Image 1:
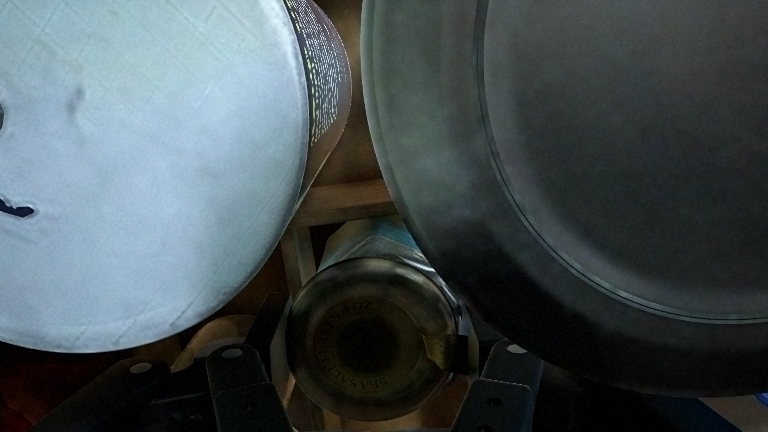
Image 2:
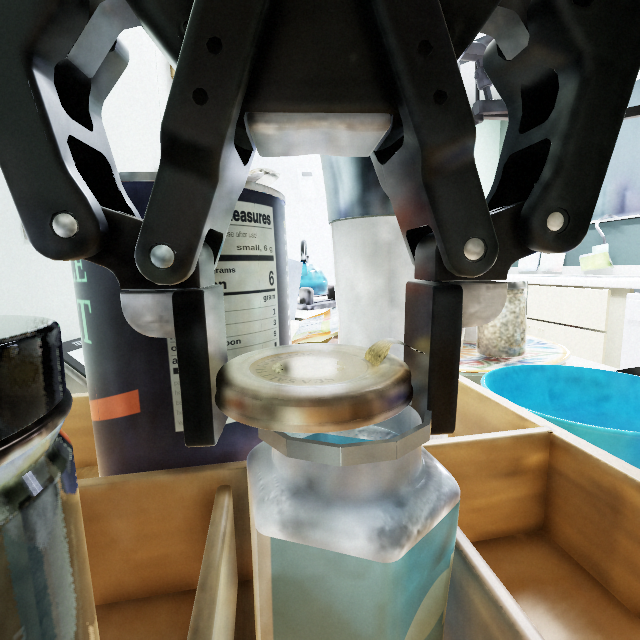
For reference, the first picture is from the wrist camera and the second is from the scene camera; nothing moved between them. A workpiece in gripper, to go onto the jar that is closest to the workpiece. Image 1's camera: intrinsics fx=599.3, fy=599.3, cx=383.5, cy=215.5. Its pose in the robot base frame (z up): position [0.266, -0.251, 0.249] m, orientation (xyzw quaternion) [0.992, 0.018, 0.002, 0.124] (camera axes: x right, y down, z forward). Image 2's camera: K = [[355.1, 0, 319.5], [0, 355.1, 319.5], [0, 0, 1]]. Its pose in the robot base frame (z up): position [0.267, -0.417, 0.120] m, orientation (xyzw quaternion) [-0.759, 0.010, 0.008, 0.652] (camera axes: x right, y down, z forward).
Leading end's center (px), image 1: [371, 336]
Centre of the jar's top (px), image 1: [395, 342]
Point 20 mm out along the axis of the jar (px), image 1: [397, 376]
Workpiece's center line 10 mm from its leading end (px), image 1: [371, 353]
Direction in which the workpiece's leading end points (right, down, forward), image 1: [-0.01, -0.25, 0.97]
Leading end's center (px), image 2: [314, 388]
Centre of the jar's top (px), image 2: [343, 403]
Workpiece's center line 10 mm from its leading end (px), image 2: [313, 351]
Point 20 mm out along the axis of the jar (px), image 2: [342, 326]
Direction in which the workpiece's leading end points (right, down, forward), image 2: [0.02, 0.99, 0.16]
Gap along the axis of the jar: 3.0 mm
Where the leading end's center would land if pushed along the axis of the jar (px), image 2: [314, 399]
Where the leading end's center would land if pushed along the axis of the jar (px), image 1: [371, 332]
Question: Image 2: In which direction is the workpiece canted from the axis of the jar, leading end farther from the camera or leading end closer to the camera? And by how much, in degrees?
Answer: 0°
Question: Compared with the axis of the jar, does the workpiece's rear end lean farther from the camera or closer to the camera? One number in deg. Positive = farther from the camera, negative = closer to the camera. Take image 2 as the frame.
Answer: 0
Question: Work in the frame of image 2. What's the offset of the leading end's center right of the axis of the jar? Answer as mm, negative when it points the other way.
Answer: -7.4
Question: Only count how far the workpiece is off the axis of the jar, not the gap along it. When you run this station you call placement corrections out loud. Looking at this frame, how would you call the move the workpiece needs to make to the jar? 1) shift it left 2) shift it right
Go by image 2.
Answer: 2
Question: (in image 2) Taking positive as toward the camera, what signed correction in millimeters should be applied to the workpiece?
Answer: +2.9 mm
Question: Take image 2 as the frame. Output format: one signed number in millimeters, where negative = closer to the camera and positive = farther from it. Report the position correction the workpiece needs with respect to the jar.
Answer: -2.9
